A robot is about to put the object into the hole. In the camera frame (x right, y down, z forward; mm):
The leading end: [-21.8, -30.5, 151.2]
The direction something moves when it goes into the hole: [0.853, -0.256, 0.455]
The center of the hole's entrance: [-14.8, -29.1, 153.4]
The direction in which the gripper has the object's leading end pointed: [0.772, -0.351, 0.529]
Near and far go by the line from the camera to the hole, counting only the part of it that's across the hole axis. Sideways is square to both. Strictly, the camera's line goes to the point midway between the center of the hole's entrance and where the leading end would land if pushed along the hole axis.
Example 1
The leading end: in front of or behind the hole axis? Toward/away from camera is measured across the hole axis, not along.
behind
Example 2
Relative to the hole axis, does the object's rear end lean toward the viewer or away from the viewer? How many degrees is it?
toward, 7°
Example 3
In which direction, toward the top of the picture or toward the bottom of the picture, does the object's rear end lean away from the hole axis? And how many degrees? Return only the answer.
down, 5°
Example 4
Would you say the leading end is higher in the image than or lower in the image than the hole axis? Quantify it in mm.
higher, 3 mm
